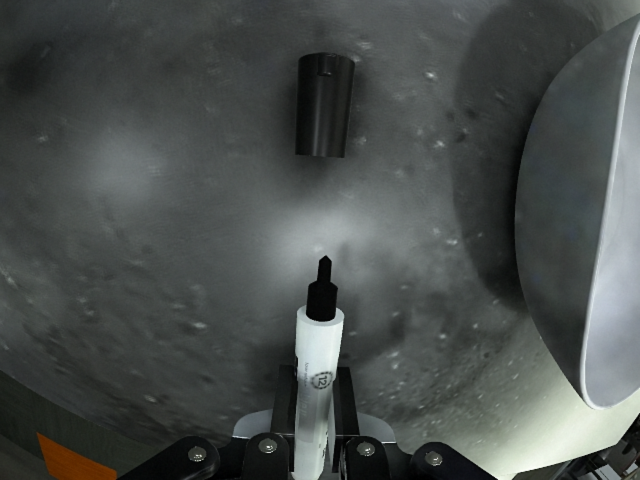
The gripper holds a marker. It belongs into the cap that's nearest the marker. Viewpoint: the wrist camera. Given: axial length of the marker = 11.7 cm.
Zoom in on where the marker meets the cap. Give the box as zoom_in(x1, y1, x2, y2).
zoom_in(210, 60, 490, 340)
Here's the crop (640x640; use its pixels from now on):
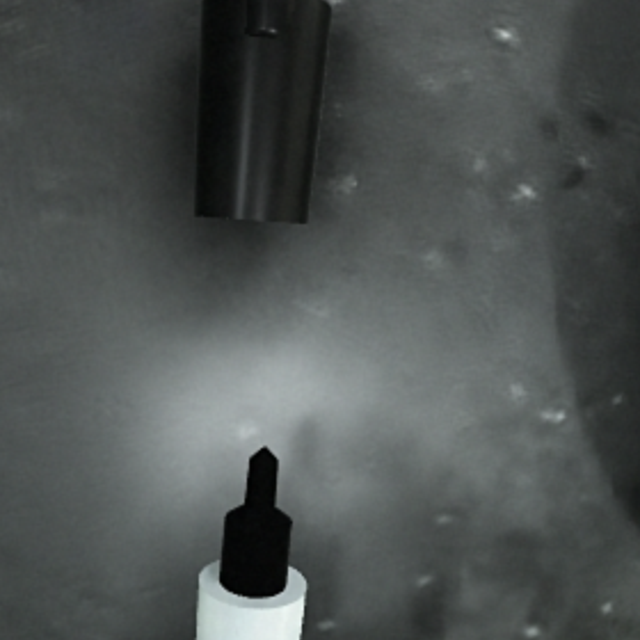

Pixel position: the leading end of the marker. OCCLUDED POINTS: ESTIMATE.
(265, 445)

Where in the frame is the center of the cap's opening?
(250, 219)

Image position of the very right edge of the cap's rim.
(289, 222)

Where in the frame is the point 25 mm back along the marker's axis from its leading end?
(250, 604)

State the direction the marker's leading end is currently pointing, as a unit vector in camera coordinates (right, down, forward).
[0.08, -0.96, -0.27]

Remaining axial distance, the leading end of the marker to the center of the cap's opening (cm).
2.99 cm

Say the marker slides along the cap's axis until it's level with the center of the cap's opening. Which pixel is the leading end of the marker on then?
(282, 222)

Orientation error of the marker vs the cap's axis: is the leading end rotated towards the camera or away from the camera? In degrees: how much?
Towards, 1°

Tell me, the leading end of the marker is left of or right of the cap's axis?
Right

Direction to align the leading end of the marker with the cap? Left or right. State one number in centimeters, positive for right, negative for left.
-0.43
